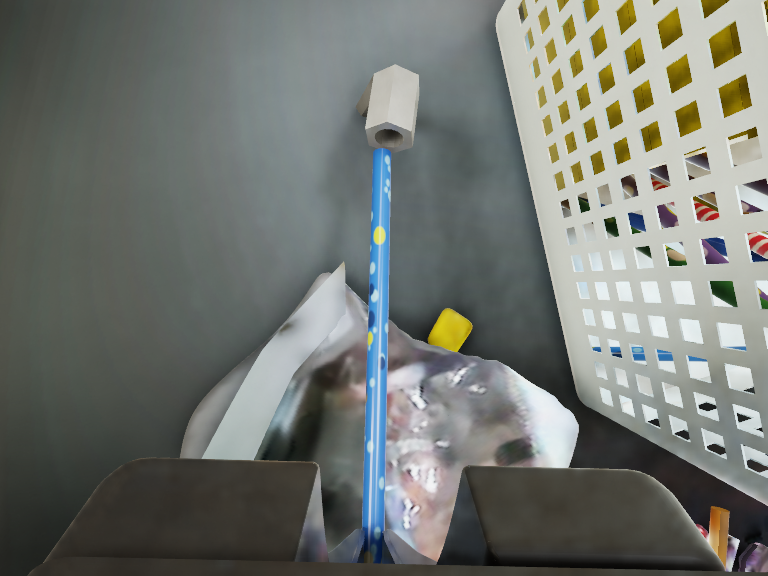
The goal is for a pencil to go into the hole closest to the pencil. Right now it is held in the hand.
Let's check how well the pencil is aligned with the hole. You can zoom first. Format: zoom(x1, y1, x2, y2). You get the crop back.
zoom(320, 100, 470, 250)
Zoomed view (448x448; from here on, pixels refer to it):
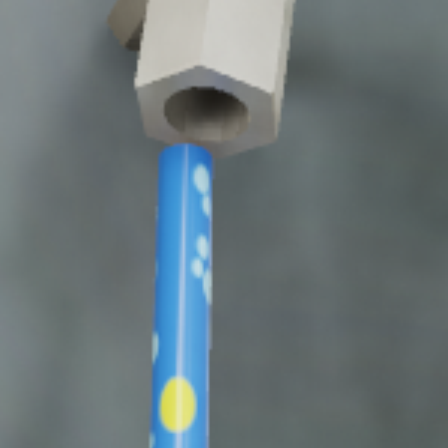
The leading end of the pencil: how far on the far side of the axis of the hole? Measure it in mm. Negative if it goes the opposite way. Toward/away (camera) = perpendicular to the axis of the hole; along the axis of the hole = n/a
+8.9
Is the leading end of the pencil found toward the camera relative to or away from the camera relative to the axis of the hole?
Away
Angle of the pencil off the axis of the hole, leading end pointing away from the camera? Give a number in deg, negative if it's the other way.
-1
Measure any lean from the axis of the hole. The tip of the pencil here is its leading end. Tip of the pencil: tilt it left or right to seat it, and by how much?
Right by 6°
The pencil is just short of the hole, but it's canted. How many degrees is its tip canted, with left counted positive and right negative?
+6°
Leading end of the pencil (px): x=185, y=158
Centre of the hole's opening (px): x=207, y=115
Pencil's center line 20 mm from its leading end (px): x=182, y=299
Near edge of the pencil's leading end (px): x=187, y=142
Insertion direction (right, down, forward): [0.12, -0.94, 0.31]
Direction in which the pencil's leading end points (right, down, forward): [0.02, -0.96, 0.29]
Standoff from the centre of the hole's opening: 0.5 mm
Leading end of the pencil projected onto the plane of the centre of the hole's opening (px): x=186, y=154
